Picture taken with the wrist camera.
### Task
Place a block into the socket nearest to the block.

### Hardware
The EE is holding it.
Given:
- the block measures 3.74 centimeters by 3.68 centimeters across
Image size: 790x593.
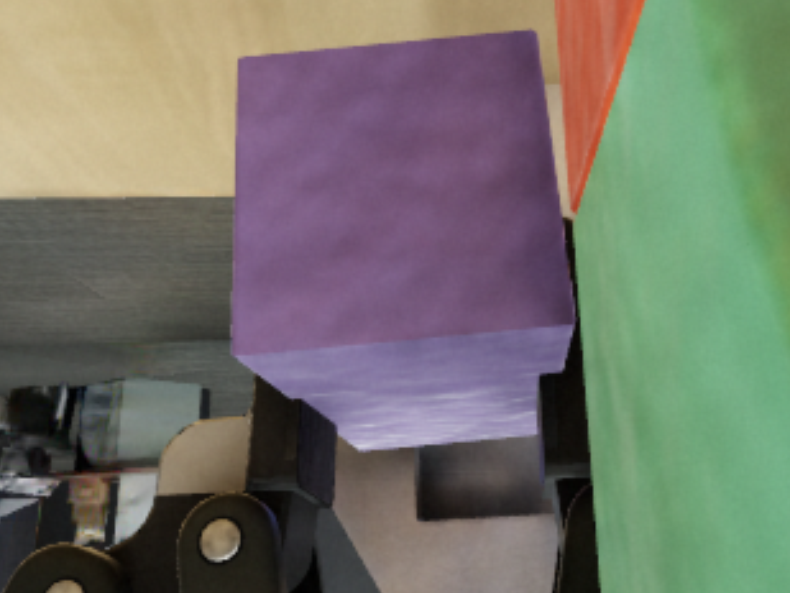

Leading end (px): (445, 349)
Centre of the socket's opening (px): (504, 419)
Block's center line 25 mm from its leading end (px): (434, 312)
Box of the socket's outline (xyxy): [410, 324, 605, 521]
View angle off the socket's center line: 6.6°
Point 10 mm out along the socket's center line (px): (506, 413)
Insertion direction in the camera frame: [0.00, 0.28, 0.96]
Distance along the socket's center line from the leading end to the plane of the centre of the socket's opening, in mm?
Can't tell exactly when looking along the axis: probably 0 to 18 mm. A look from the side would help.
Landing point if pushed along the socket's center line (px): (447, 356)
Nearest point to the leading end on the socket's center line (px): (505, 415)
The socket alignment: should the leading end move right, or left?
Right
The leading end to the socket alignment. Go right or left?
Right
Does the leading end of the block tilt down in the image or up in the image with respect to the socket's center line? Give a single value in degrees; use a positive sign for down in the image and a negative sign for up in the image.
3.4
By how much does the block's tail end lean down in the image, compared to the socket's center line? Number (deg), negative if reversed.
-3.4
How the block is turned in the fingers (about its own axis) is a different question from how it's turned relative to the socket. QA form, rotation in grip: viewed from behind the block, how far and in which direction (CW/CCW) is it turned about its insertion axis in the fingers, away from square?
3.0° CCW
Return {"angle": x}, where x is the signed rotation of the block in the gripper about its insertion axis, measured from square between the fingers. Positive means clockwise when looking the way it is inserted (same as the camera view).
{"angle": -3.0}
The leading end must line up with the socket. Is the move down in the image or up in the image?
Down
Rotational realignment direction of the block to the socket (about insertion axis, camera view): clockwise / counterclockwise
clockwise
